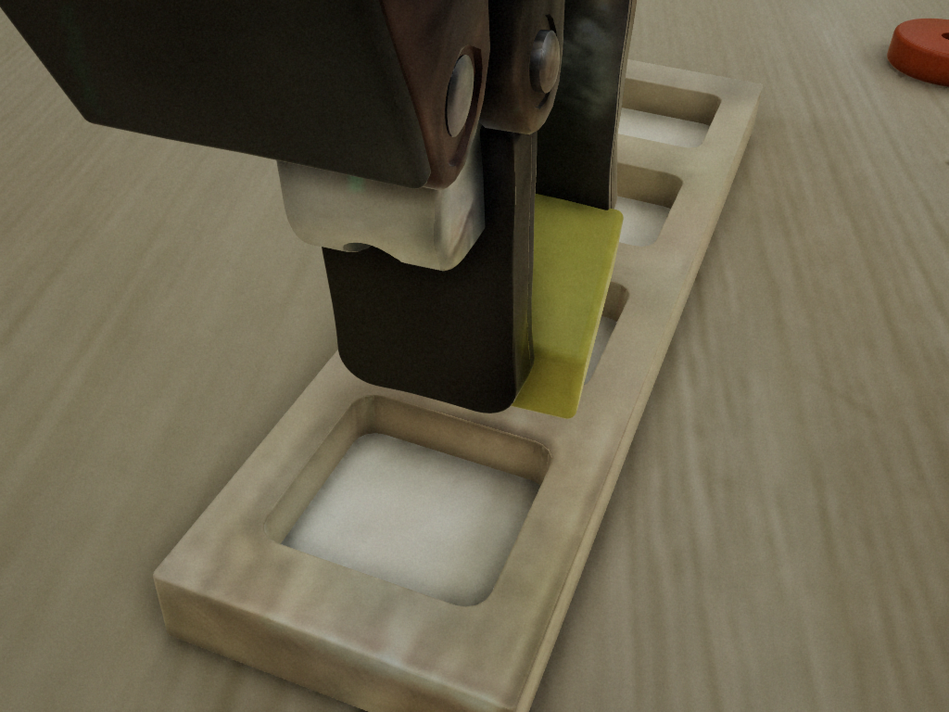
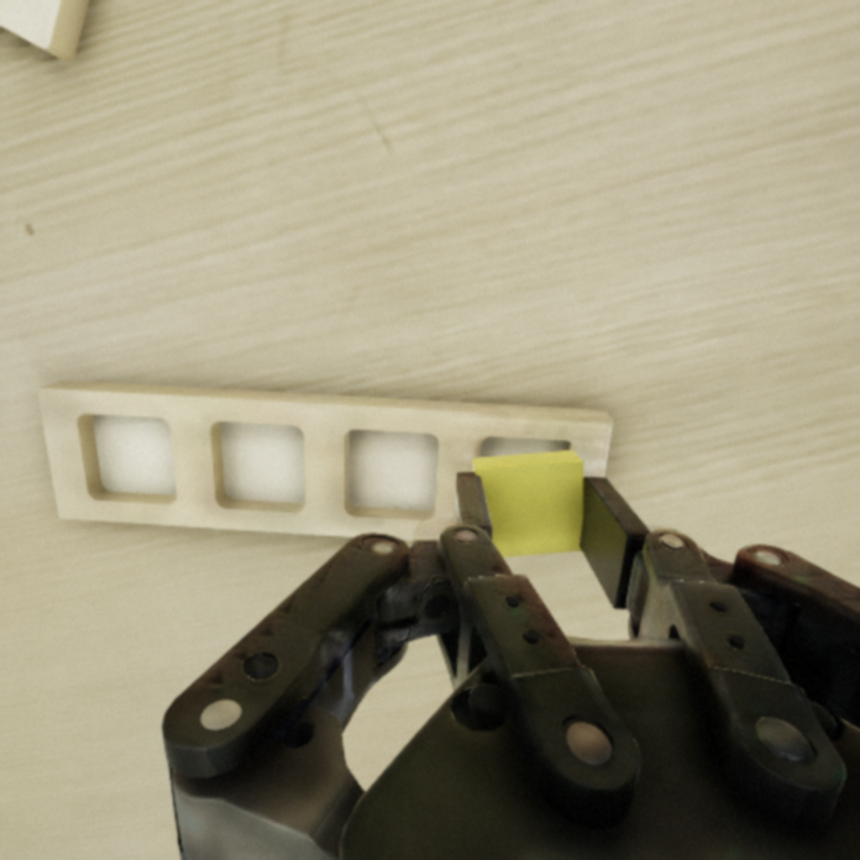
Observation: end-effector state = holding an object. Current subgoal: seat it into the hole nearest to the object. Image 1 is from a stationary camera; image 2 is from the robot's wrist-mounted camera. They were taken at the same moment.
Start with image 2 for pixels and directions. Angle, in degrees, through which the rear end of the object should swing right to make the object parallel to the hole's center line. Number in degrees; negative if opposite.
-4
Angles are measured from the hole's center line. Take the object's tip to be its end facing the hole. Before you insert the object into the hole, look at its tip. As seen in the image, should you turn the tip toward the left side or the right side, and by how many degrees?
The right side, 4 degrees
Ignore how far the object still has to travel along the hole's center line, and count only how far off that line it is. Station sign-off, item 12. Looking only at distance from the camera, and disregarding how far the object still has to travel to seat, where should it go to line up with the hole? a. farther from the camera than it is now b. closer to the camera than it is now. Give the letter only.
a
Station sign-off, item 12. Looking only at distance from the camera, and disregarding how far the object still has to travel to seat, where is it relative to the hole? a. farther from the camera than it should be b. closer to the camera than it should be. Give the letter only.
b
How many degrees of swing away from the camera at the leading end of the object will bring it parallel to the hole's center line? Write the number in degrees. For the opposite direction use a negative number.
-1
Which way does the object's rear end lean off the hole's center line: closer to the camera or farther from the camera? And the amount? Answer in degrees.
closer, 1°
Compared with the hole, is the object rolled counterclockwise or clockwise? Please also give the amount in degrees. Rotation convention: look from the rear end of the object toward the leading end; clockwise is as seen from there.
counterclockwise, 7°
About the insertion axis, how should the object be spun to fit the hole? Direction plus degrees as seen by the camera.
CW 7°
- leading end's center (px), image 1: (488, 317)
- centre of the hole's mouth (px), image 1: (414, 488)
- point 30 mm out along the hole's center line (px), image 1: (414, 335)
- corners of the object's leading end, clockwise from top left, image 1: (418, 230), (613, 270), (573, 424), (344, 371)
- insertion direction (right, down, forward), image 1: [-0.04, 0.78, 0.63]
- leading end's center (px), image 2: (524, 497)
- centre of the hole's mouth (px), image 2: (524, 483)
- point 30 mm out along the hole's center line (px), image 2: (535, 519)
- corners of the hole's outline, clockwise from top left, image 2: (480, 435), (577, 441), (565, 529), (473, 523)
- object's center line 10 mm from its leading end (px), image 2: (530, 510)
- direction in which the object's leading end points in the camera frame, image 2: [-0.03, -0.25, 0.97]
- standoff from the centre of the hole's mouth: 0.032 m
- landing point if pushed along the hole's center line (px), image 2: (513, 461)
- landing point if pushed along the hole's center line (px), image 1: (478, 484)
